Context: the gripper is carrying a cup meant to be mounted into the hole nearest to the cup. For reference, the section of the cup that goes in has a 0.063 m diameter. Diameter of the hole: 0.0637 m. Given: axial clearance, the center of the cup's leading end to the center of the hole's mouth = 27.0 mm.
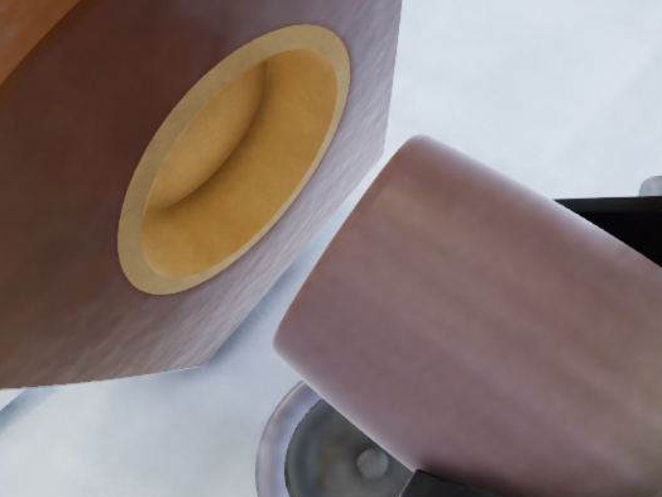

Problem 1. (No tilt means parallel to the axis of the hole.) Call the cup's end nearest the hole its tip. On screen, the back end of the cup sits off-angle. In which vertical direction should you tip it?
Down

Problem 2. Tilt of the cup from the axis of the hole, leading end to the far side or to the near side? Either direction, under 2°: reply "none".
Near side

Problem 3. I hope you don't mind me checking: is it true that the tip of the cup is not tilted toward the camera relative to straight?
No

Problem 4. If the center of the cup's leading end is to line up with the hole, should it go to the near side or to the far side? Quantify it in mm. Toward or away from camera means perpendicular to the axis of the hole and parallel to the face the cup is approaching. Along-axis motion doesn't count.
Near side, 1 mm

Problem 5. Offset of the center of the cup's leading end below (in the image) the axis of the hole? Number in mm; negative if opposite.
-1

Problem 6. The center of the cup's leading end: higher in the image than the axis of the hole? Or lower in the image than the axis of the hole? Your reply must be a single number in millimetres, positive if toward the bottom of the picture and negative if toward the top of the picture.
-1
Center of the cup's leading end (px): x=345, y=241
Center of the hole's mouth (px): x=251, y=173
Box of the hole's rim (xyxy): [141, 48, 336, 277]
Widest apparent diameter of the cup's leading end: 262 px
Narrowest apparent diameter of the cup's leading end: 22 px
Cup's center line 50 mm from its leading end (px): x=524, y=364
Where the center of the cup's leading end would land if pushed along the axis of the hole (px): x=255, y=170
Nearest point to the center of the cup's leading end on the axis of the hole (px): x=341, y=244
